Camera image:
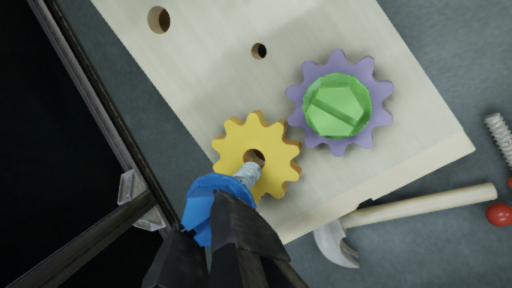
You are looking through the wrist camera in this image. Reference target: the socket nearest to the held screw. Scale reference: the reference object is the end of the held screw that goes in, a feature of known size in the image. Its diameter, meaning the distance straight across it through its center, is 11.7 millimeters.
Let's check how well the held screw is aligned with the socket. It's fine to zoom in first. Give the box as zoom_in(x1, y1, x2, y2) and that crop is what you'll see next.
zoom_in(200, 130, 300, 230)
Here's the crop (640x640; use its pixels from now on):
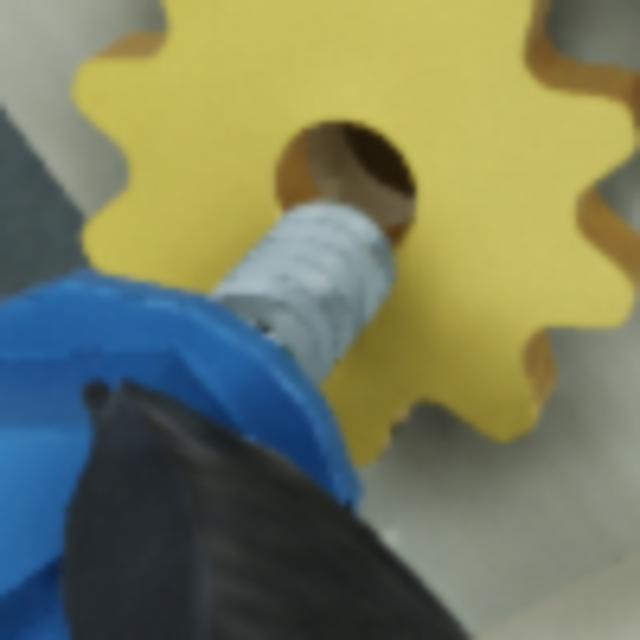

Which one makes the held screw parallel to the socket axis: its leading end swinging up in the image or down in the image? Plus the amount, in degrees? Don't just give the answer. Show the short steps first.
Leading end at [342, 256]
50 mm back along its center line: [108, 538]
If it were straight, that would be at [111, 531]
The difference has a component of 7.4 px down in the image
At about 13.1 px/mm, that's 7.4 / 13.1 = 0.6 mm
Its tail end leans asin(0.6 / 50) = 1° that way, so its leading end points up in the image
=> down, 1°

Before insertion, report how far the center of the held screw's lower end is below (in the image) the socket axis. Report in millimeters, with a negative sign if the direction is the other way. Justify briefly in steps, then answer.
Leading end at [342, 256], socket at [344, 191]
Gap along the axis ≈ 2.7 mm
Pushed straight in, it lands at [352, 245]
Its miss has a component of 52.3 px down in the image
Scale that way ≈ 10.39 px/mm
Offset = 52.3 / 10.39 = 5.0 mm
=> 5.0

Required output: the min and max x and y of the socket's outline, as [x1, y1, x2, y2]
[273, 120, 416, 261]

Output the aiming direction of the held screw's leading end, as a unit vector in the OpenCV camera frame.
[0.31, -0.31, 0.90]

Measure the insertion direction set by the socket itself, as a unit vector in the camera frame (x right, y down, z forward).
[0.31, -0.30, 0.90]

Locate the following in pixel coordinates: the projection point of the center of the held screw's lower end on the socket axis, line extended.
[334, 202]
